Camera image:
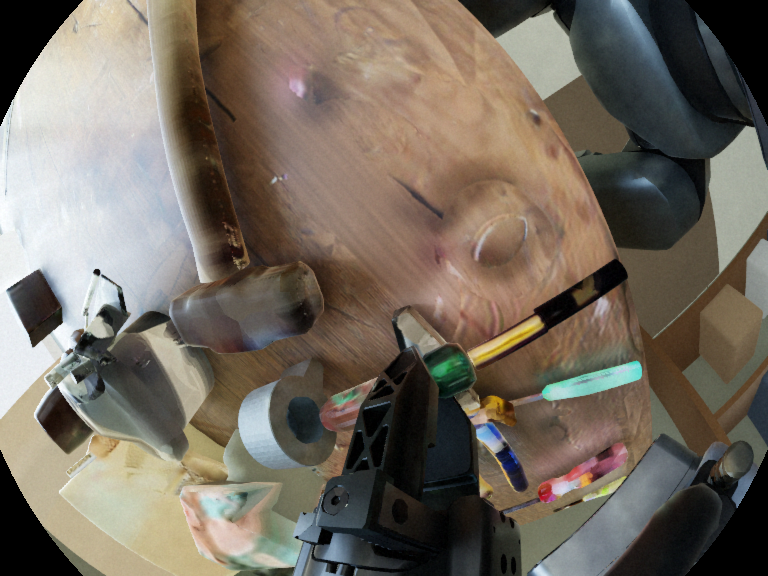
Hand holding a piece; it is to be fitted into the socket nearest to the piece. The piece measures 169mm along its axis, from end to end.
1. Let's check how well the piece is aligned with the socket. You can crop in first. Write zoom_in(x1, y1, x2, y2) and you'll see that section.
zoom_in(240, 390, 350, 500)
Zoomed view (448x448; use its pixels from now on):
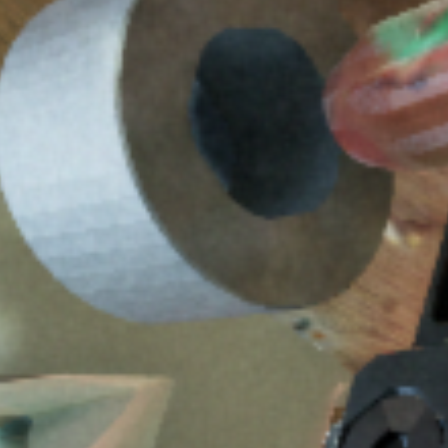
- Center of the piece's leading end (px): (358, 115)
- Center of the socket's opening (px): (270, 120)
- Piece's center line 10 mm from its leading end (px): (414, 96)
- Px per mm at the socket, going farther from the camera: 5.2
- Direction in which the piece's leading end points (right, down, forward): [-0.83, 0.48, 0.27]
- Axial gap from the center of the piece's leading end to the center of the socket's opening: 4.2 mm
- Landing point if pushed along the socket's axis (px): (336, 121)
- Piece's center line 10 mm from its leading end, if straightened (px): (414, 100)
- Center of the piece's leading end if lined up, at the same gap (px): (292, 114)
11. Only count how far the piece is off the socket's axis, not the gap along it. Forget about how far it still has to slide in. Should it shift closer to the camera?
Yes
